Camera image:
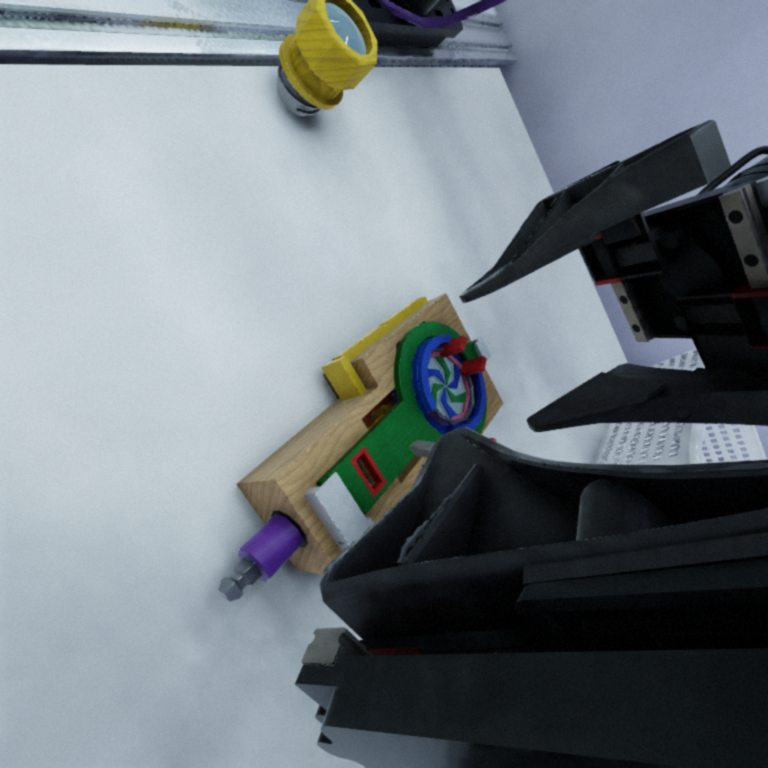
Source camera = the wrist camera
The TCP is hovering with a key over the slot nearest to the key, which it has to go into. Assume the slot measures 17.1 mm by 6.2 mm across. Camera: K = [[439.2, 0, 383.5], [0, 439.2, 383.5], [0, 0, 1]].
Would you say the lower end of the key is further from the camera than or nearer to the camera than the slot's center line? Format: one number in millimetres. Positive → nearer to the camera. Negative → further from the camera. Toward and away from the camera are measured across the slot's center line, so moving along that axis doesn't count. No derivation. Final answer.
-3
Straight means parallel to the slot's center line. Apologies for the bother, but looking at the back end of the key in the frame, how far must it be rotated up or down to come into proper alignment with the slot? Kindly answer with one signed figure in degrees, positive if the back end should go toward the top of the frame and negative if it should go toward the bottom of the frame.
+10°
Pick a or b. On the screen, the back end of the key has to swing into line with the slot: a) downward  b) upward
b
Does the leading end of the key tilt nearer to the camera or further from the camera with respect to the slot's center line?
further
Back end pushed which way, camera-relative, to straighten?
Away from the camera.
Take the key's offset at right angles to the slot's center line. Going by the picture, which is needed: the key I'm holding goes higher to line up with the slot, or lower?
lower
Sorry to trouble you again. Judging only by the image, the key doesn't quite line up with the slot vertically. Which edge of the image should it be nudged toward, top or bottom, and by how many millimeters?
Bottom, 4 mm
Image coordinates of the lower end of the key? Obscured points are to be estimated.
(418, 456)
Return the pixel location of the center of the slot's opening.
(369, 471)
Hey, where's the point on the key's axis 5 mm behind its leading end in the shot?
(424, 457)
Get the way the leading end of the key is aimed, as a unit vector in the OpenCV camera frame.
[-0.49, 0.05, 0.87]
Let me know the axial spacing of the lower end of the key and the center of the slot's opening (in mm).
32 mm
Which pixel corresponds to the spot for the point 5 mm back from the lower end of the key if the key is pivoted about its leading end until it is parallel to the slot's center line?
(426, 455)
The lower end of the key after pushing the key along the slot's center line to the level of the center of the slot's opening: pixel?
(372, 462)
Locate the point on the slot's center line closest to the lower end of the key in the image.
(415, 466)
